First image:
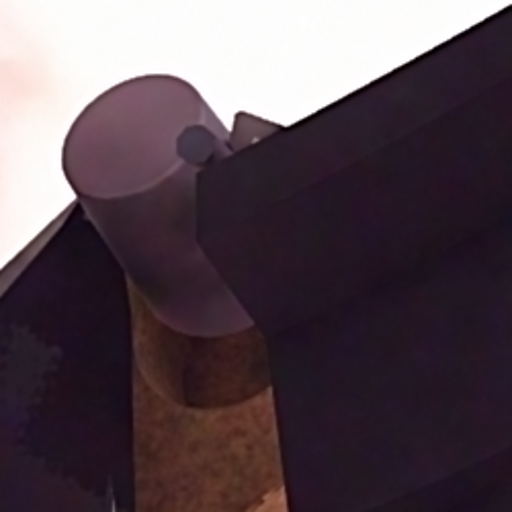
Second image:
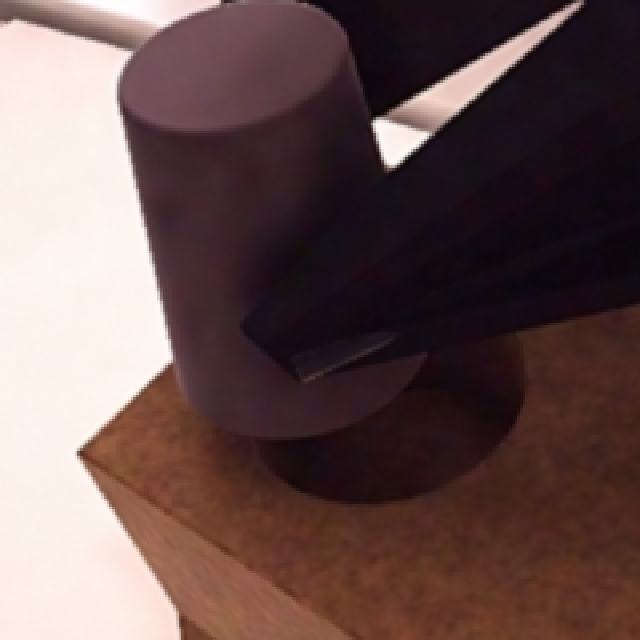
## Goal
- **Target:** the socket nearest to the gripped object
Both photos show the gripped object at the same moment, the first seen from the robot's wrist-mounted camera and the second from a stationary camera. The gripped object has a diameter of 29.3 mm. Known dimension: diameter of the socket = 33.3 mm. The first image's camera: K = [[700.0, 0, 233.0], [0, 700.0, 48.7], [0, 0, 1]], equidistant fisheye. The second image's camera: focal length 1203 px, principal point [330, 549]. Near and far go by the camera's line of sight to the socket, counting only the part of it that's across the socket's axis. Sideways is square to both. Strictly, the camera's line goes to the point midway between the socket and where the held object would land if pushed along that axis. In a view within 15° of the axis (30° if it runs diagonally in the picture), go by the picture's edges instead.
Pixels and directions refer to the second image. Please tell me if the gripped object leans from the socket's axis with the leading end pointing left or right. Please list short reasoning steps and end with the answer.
Leading end at [301, 341]
30 mm back along its center line: [242, 107]
If it were straight, that would be at [224, 120]
The difference has a component of 20.5 px right
At about 10.74 px/mm, that's 20.5 / 10.74 = 1.9 mm
Its rear end leans asin(1.9 / 30) = 4° that way, so its leading end points left
Answer: left
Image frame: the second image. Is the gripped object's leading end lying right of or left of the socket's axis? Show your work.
Leading end at [301, 341], socket at [383, 386]
Gap along the axis ≈ 7.7 mm
Pushed straight in, it lands at [316, 385]
Its miss has a component of 63.0 px left
Scale that way ≈ 8.54 px/mm
Offset = 63.0 / 8.54 = 7.4 mm
Answer: left
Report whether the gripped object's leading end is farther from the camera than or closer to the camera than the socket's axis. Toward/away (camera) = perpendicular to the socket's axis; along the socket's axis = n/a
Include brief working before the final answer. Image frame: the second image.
The second image: leading end at [301, 341], socket at [383, 386]
The first image: leading end at [220, 257], socket at [219, 319]
Let g be the gap along the axis, d the offset away from the second image's camera, and s the offset to the right in the second image
s ≈ -7.4 mm
In the second image it looks 7.5 mm out along the axis: 0.67 g + 0.74 d + 0.03 s = 7.5
In the first image it looks 7.9 mm out along the axis: 0.59 g - 0.46 d - 0.66 s = 7.9
Solving: g = 7.8 mm, d = 3.4 mm
Answer: farther
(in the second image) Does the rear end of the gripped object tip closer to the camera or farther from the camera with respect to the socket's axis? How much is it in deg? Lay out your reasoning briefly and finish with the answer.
Leading end at [301, 341]
30 mm back along its center line: [242, 107]
If it were straight, that would be at [224, 120]
The difference has a component of 7.6 px farther from the camera
At about 6.41 px/mm, that's 7.6 / 6.41 = 1.2 mm
Its rear end leans asin(1.2 / 30) = 2° that way, so its leading end points closer to the camera
Answer: farther, 2°
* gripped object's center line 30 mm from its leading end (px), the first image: [143, 152]
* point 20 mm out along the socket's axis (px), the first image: [168, 259]
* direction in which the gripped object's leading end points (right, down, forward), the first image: [0.34, 0.69, 0.64]
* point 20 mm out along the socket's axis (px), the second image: [347, 259]
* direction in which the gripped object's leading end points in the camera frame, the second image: [0.17, 0.59, 0.79]
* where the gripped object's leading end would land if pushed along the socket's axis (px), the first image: [237, 279]
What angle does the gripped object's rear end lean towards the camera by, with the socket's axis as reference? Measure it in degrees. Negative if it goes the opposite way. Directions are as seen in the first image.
4
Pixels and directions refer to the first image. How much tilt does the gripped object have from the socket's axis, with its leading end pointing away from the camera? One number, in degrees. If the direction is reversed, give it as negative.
4
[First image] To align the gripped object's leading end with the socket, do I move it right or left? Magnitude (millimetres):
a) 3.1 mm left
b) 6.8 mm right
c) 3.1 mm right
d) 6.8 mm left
d
